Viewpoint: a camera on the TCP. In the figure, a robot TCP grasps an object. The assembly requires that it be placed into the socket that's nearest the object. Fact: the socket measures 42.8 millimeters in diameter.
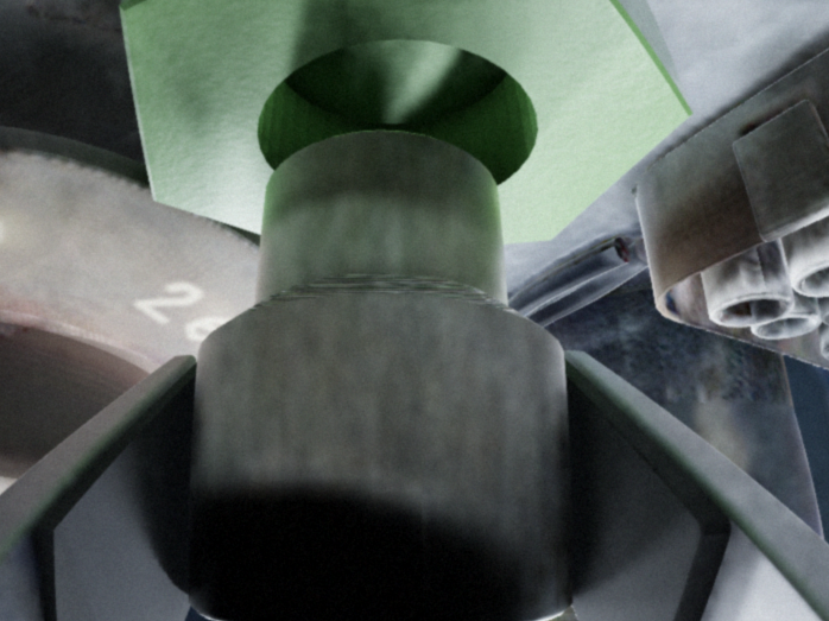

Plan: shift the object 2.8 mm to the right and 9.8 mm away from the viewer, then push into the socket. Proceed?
No. That move goes the wrong way. Move the object 2.8 mm to the right and 9.8 mm toward the viewer. Then guide it straight in.
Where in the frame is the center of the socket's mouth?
[398, 140]
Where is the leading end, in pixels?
[381, 200]
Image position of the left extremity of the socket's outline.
[260, 149]
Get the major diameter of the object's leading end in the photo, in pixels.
232 px
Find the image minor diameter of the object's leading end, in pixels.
127 px
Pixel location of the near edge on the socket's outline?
[397, 39]
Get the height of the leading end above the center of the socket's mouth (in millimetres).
4.9 mm
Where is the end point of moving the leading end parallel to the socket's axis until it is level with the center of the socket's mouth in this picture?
[381, 176]
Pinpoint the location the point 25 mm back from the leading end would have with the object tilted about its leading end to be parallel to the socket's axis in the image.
[384, 340]
